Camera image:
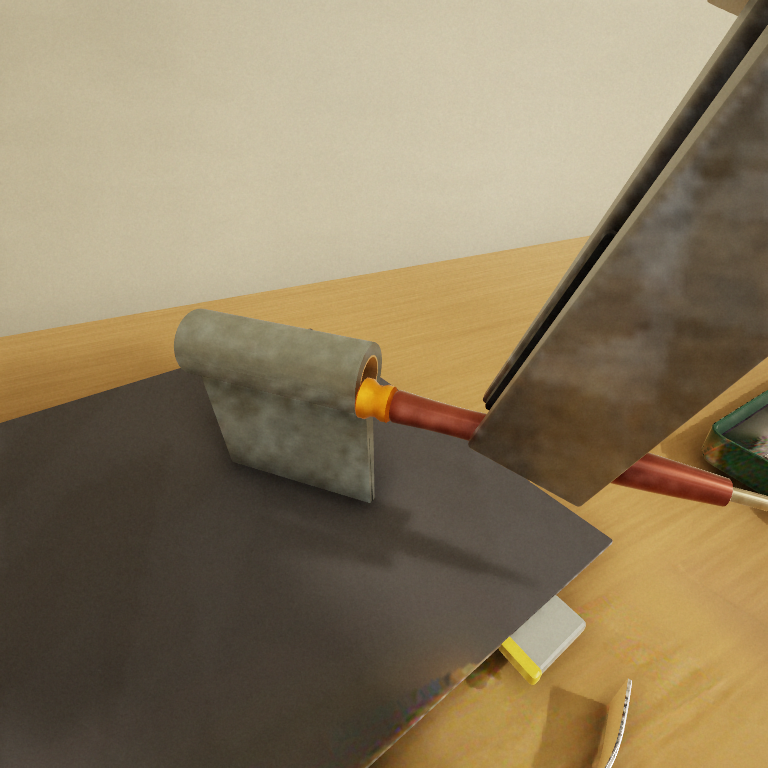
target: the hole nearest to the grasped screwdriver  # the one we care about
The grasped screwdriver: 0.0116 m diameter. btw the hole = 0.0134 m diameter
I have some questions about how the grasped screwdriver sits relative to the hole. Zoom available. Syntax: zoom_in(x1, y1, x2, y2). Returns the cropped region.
zoom_in(270, 290, 500, 520)
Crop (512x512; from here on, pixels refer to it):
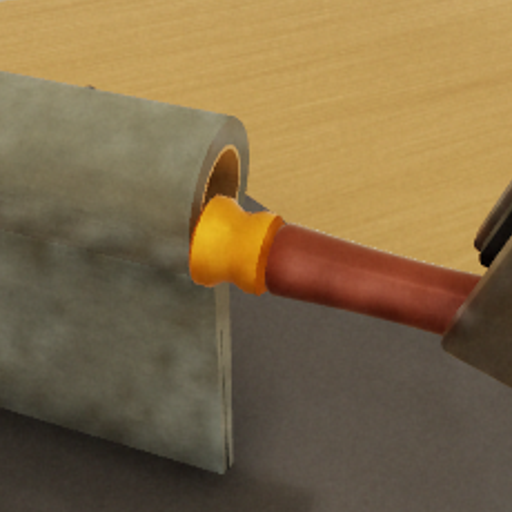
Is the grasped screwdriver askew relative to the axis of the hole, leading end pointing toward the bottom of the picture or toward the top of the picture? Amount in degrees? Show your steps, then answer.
Leading end at (204, 238)
30 mm back along its center line: (436, 299)
If it were straight, that would be at (438, 292)
The difference has a component of 6.7 px toward the bottom of the picture
At about 8.43 px/mm, that's 6.7 / 8.43 = 0.8 mm
Its back end leans asin(0.8 / 30) = 2° that way, so its leading end points toward the top of the picture
=> up, 2 deg
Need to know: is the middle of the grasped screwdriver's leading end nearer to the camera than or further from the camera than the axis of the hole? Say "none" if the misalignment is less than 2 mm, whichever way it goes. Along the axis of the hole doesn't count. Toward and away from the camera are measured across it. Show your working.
Leading end at (204, 238), hole at (221, 198)
Gap along the axis ≈ 1.4 mm
Pushed straight in, it lands at (194, 235)
Its miss has a component of 17.6 px nearer to the camera
Scale that way ≈ 2.42 px/mm
Offset = 17.6 / 2.42 = 7.3 mm
=> nearer
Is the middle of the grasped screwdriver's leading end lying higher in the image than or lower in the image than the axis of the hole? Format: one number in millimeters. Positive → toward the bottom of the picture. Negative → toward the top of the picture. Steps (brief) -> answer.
Leading end at (204, 238), hole at (221, 198)
Gap along the axis ≈ 1.4 mm
Pushed straight in, it lands at (194, 235)
Its miss has a component of 42.7 px toward the bottom of the picture
Scale that way ≈ 7.65 px/mm
Offset = 42.7 / 7.65 = 5.6 mm
=> 5.6
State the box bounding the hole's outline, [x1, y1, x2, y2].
[201, 149, 238, 247]
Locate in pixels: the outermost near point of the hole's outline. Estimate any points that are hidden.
(205, 193)
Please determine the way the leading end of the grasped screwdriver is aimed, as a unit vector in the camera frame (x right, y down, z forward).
[-0.93, -0.23, 0.27]
